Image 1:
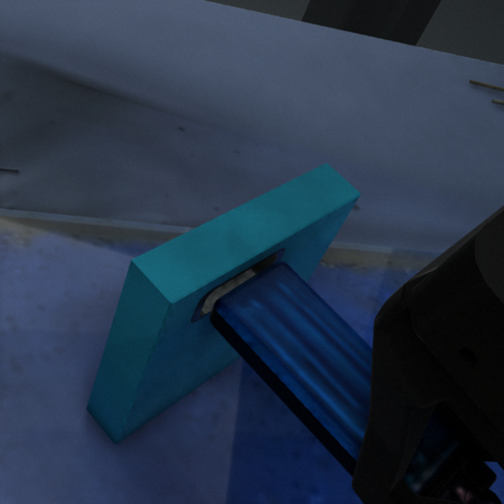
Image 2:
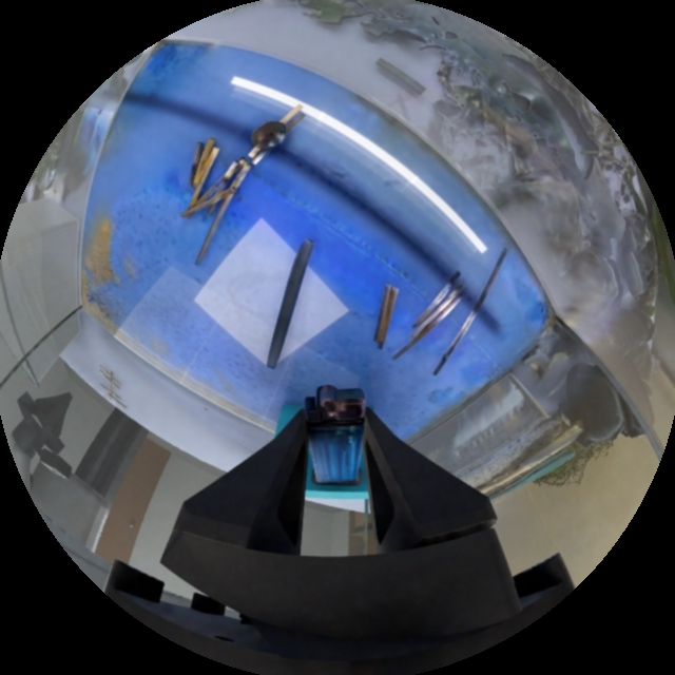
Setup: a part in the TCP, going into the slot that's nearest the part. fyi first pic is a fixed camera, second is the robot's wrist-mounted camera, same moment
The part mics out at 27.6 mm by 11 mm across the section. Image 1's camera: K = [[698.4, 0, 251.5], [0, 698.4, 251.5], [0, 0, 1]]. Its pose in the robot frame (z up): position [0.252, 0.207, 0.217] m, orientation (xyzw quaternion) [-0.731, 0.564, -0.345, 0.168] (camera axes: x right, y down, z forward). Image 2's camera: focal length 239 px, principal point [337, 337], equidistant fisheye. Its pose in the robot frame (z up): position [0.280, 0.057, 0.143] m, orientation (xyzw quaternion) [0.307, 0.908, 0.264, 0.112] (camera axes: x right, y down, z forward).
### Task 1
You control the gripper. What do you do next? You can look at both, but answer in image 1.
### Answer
Twist the part 5° clockwise, as seen from its tail end. Then push it straight in.
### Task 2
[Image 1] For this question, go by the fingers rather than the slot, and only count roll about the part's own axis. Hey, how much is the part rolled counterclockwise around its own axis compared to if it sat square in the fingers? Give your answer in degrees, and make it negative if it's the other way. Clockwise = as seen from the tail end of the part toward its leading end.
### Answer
2
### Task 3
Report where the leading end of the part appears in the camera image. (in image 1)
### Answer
[243, 286]
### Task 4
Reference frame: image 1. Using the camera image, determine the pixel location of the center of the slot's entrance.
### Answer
[239, 284]
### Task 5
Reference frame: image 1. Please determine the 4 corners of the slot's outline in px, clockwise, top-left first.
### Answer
[209, 293], [280, 251], [266, 276], [197, 319]
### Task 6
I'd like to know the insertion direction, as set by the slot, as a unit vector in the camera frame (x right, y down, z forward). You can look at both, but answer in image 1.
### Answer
[-0.67, -0.67, 0.31]
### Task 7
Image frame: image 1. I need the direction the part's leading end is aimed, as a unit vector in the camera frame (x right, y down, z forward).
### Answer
[-0.67, -0.67, 0.32]
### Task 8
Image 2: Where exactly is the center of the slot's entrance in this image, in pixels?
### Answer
[336, 476]
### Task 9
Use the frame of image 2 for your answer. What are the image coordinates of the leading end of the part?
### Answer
[336, 475]
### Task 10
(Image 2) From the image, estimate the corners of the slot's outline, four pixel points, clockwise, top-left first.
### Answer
[316, 468], [357, 469], [357, 484], [315, 483]
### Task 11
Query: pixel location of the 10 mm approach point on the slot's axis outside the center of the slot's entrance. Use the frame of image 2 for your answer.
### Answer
[336, 470]
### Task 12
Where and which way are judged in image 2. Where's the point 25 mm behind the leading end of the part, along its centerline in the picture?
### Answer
[336, 460]
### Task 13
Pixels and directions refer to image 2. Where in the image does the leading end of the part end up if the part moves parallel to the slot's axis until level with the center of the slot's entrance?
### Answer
[336, 476]
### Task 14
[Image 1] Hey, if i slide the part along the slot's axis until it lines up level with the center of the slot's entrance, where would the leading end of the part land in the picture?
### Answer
[240, 283]
